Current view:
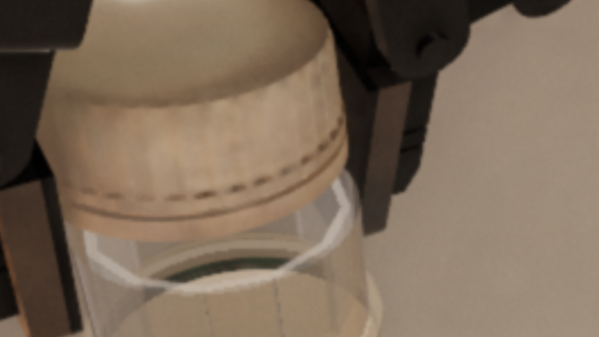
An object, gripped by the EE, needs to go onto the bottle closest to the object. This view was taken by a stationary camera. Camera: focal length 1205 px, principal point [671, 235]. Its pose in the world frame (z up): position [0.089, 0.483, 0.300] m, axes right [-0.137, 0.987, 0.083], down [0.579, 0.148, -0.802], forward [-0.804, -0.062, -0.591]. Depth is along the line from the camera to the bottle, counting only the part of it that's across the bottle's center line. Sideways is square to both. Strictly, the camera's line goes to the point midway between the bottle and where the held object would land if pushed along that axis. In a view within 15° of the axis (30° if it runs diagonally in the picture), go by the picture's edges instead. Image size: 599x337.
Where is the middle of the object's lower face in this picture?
[195, 156]
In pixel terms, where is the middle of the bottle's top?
[218, 210]
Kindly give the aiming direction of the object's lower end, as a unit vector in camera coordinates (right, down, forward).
[-0.07, 0.81, 0.58]
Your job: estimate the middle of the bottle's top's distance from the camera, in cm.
18.0 cm
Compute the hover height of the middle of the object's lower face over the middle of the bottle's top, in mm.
6.3
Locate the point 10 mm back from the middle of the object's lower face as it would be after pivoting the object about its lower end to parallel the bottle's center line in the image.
[184, 94]
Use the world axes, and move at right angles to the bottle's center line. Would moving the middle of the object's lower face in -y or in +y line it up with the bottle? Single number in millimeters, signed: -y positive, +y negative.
-3.9
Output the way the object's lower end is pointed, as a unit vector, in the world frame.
[0.02, 0.02, -1.00]
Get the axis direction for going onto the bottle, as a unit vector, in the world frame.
[0.00, 0.00, -1.00]
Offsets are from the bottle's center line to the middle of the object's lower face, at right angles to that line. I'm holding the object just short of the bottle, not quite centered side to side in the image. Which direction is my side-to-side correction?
Rightward.
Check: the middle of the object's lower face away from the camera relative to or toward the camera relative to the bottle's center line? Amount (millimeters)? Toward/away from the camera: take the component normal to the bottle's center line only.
4.8 mm away
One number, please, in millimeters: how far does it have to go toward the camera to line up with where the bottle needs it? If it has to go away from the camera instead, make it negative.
+4.8 mm
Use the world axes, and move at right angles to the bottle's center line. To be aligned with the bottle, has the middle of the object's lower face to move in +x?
Yes
